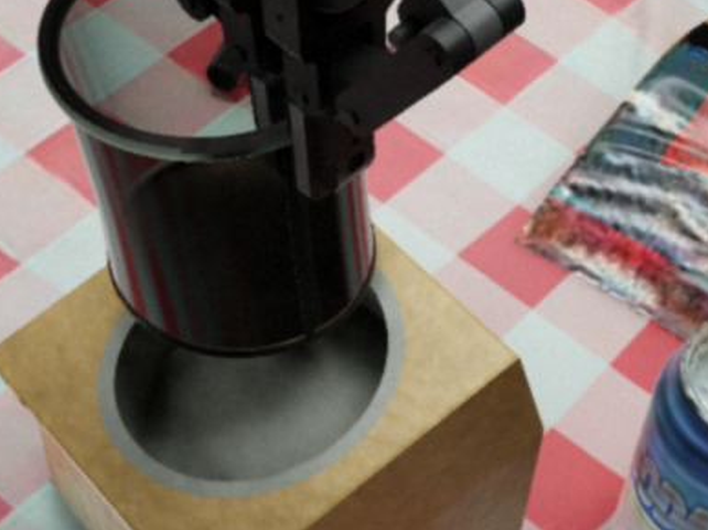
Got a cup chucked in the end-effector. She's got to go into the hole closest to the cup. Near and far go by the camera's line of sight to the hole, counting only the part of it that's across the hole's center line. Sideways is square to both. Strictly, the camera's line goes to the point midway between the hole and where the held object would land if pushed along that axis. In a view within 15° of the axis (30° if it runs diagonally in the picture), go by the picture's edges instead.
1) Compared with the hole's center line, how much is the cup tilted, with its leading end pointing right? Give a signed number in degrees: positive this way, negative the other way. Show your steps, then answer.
Leading end at (244, 252)
50 mm back along its center line: (226, 143)
If it were straight, that would be at (189, 150)
The difference has a component of 35.0 px right
At about 3.42 px/mm, that's 35.0 / 3.42 = 10.2 mm
Its tail end leans asin(10.2 / 50) = 12° that way, so its leading end points left
So: -12

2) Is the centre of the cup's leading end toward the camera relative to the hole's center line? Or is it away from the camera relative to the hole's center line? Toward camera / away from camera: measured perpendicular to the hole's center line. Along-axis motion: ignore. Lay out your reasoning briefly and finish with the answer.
Leading end at (244, 252), hole at (251, 359)
Gap along the axis ≈ 10.9 mm
Pushed straight in, it lands at (255, 273)
Its miss has a component of 74.7 px away from the camera
Scale that way ≈ 2.44 px/mm
Offset = 74.7 / 2.44 = 30.6 mm
So: Away
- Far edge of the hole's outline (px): (199, 264)
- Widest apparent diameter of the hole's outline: 284 px
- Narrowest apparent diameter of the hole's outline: 223 px
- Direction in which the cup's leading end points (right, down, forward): [-0.07, 0.53, 0.84]
